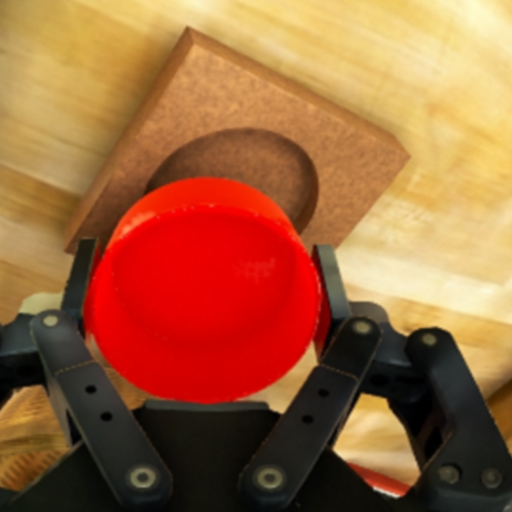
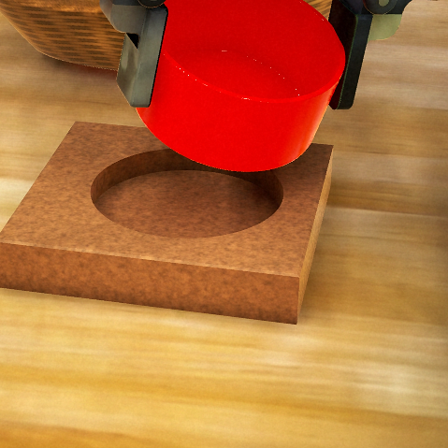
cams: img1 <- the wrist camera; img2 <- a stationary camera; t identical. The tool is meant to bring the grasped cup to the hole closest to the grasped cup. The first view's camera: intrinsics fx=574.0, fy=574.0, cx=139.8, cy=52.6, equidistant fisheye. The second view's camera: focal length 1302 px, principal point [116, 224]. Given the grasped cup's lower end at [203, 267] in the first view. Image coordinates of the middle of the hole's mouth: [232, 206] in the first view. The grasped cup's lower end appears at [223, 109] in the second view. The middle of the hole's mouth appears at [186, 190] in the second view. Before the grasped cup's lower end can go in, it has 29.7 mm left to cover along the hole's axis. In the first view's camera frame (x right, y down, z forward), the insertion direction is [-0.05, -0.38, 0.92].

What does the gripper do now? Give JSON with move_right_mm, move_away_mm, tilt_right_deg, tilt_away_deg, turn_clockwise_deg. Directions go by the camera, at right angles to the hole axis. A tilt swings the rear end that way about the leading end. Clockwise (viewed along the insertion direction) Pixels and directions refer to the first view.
{"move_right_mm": 16.1, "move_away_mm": -0.5, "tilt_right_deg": 3, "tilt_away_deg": 20, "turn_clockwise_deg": 0}
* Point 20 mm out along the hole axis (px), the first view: [241, 238]
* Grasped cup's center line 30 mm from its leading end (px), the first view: [205, 307]
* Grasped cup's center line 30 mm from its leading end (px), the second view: [243, 46]
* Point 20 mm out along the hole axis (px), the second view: [187, 142]
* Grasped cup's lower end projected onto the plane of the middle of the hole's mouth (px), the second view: [221, 179]
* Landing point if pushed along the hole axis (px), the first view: [193, 217]
